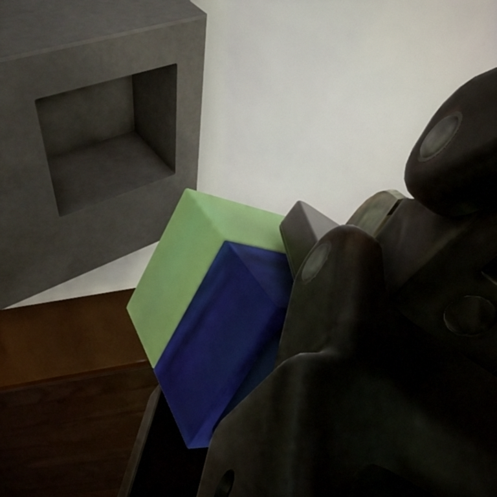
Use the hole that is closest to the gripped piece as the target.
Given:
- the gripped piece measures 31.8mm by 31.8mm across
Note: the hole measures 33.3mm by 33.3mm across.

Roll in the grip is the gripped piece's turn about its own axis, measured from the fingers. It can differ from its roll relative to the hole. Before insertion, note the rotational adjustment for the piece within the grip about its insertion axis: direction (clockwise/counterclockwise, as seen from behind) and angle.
Clockwise, 8°
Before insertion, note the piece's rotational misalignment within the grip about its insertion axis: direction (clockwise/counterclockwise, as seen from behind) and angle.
Counterclockwise, 8°
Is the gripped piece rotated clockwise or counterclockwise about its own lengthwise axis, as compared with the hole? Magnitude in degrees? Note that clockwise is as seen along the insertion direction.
Clockwise, 31°
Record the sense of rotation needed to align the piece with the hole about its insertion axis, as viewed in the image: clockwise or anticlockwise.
anticlockwise
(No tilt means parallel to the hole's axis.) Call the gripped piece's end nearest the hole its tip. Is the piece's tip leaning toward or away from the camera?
It's leaning away from the camera.
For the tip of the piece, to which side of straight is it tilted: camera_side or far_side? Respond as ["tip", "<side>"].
["tip", "far_side"]
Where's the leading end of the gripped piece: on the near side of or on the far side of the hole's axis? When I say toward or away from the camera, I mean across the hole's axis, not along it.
Far side
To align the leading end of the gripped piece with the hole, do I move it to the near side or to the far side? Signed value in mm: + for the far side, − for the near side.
-14.9
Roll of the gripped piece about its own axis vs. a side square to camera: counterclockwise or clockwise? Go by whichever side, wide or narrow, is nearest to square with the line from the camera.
Counterclockwise
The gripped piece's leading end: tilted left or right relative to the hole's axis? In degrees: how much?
Right, 5°
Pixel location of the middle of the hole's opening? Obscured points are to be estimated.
(116, 142)
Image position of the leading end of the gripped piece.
(213, 261)
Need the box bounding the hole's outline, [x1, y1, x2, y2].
[34, 62, 177, 217]
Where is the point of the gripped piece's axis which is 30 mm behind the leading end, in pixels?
(275, 352)
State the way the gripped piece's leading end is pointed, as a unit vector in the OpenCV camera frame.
[-0.44, -0.56, 0.70]
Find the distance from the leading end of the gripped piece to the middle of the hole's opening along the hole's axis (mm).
33.7 mm
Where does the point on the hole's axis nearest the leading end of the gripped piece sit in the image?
(193, 231)
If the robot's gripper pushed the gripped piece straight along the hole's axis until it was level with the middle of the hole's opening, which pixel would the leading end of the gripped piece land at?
(141, 177)
